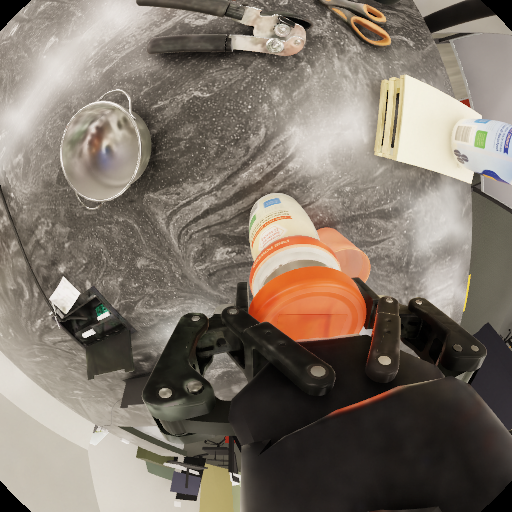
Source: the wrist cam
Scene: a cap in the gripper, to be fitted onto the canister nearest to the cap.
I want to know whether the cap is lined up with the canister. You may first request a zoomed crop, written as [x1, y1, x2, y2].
[190, 180, 390, 380]
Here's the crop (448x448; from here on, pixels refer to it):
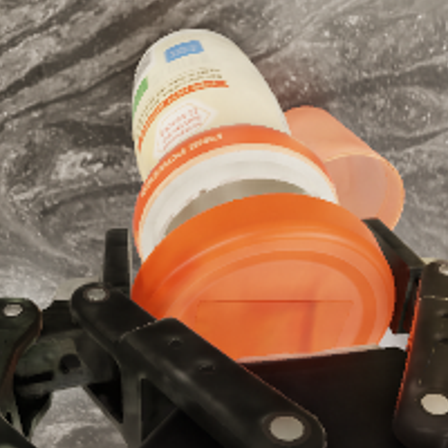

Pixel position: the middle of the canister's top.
(247, 255)

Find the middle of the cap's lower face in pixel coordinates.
(260, 303)

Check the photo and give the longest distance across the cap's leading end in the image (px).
258

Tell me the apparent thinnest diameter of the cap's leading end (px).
184

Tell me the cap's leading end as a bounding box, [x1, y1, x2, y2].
[129, 191, 381, 383]

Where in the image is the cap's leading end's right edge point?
(382, 263)

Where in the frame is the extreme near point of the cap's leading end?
(227, 200)

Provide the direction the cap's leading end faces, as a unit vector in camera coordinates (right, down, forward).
[-0.03, -0.48, 0.87]

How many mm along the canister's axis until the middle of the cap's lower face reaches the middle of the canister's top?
31.2 mm

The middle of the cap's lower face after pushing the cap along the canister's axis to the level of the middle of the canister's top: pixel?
(240, 238)

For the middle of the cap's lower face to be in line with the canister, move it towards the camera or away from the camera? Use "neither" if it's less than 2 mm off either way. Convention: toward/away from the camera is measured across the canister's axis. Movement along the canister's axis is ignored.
Away

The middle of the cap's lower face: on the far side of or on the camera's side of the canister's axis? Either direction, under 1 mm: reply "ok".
Camera's side

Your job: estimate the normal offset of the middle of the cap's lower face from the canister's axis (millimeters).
8.1
